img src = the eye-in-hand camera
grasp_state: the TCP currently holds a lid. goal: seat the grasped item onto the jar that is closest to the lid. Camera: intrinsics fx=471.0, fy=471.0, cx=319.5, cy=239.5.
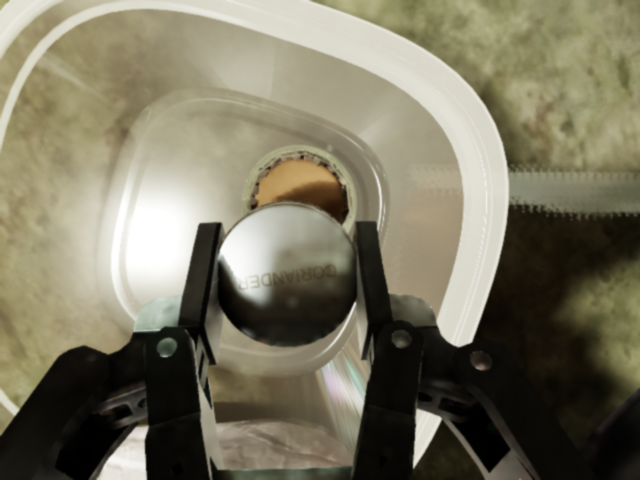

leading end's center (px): (288, 269)
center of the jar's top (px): (298, 207)
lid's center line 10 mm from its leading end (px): (287, 274)
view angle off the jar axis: 5 deg
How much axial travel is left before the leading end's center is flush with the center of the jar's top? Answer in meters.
Can't tell exactly from nearly end-on: probably 0.000 to 0.013 m. A side view would settle it.
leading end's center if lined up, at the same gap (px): (298, 208)
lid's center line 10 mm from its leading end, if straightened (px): (287, 276)
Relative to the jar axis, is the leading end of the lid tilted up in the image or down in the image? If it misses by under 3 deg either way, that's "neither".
down
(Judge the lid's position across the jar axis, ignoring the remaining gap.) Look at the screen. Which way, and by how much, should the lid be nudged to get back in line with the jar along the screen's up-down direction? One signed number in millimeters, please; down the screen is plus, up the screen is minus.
-20 mm
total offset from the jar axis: 0.020 m
